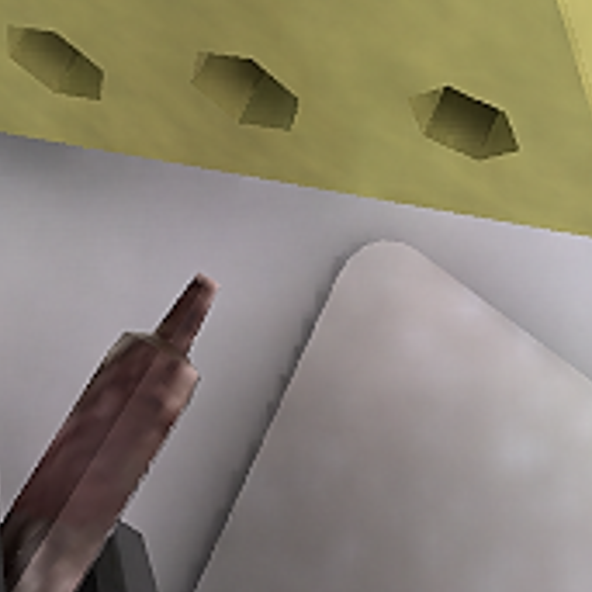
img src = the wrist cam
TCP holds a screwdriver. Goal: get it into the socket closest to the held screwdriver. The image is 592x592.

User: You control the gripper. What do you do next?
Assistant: Swing the screwdriver's back end 4 deg to the right and 14 deg toward the viewer, pivoting on its leading end. Shift the screwdriver 4.7 mm to the left. Then push it straight in.
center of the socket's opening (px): [244, 91]
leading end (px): [209, 279]
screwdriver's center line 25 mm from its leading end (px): [34, 565]
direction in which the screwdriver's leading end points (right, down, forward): [0.49, -0.80, 0.35]
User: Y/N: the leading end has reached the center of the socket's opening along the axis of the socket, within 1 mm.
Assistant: no
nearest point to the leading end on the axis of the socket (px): [157, 252]
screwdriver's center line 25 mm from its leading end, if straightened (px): [58, 572]
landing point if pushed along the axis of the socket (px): [292, 117]
